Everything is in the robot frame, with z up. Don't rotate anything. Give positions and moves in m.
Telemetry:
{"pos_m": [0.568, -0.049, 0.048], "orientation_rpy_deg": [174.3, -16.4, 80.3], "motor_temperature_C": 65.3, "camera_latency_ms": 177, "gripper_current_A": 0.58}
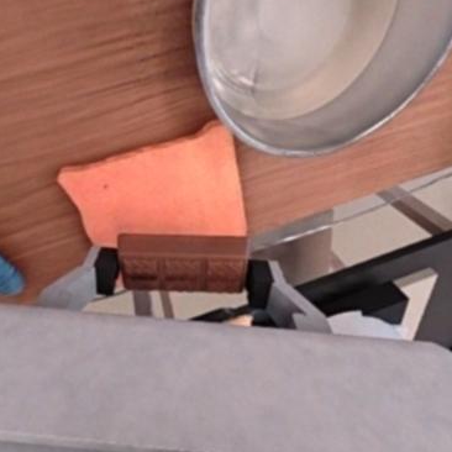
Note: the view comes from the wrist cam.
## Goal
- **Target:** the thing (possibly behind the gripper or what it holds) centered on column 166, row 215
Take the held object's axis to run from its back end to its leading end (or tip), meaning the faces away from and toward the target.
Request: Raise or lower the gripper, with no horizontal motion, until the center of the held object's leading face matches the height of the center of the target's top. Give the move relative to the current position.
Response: [0.000, 0.000, -0.039]

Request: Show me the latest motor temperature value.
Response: 65.3 C
